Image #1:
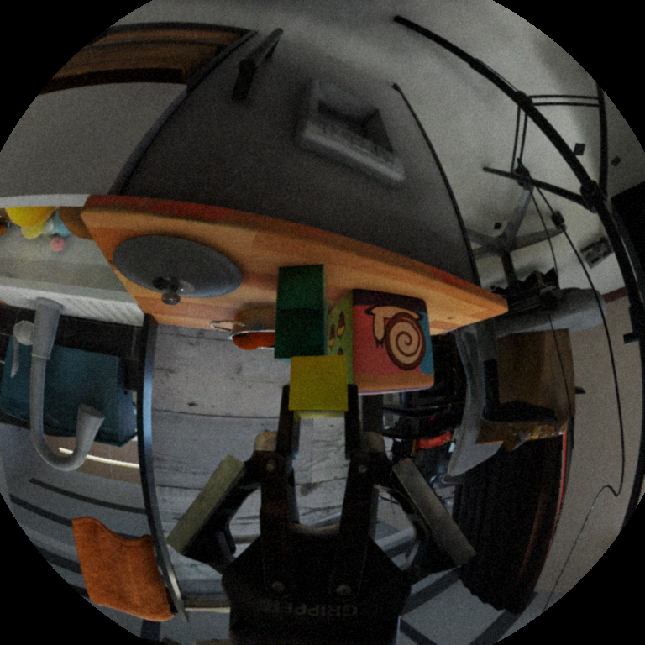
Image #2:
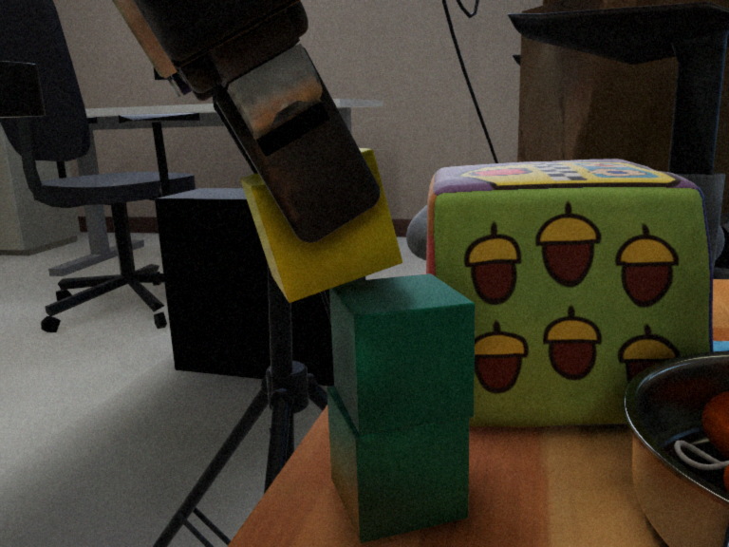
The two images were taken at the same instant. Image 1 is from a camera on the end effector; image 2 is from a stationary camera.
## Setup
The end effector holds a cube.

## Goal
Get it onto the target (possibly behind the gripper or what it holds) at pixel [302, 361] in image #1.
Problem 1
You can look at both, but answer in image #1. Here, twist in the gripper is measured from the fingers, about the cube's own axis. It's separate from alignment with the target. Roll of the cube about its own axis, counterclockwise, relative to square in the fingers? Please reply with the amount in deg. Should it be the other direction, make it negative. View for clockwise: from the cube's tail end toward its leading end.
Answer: 2
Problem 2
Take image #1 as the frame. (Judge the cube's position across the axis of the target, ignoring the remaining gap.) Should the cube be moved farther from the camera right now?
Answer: Yes
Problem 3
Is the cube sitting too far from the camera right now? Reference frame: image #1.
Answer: No
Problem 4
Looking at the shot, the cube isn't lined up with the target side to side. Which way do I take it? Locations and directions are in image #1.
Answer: Left
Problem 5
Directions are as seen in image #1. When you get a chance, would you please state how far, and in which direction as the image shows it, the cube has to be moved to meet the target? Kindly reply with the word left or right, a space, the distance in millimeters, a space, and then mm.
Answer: left 11.2 mm
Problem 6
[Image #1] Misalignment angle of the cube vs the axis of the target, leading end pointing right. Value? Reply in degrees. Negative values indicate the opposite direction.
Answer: 1
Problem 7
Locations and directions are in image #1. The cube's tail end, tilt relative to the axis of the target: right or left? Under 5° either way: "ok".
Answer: ok
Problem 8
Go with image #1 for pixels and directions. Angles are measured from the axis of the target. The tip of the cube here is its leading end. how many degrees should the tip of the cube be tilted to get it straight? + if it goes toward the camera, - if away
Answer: +13°
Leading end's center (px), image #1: (321, 364)
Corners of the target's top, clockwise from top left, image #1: (273, 358), (324, 358), (327, 363), (284, 363)
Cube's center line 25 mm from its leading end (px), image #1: (321, 408)
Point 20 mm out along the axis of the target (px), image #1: (302, 392)
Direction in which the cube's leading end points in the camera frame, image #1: [0.00, -0.88, 0.48]
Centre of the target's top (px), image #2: (397, 292)
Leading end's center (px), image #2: (333, 270)
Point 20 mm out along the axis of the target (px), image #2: (395, 212)
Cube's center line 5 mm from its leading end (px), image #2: (328, 252)
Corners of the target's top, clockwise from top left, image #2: (327, 282), (431, 272), (476, 302), (354, 316)
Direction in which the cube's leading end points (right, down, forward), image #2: [0.26, 0.92, 0.29]
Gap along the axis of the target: 3.8 mm
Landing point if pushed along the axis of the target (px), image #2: (334, 284)
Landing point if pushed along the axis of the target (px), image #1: (321, 358)
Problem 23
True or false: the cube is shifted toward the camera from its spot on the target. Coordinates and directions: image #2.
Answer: False
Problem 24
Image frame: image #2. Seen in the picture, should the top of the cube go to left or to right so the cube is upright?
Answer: right
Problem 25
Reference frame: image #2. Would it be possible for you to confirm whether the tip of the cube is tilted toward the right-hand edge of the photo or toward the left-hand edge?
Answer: It is tilted toward the right-hand edge.
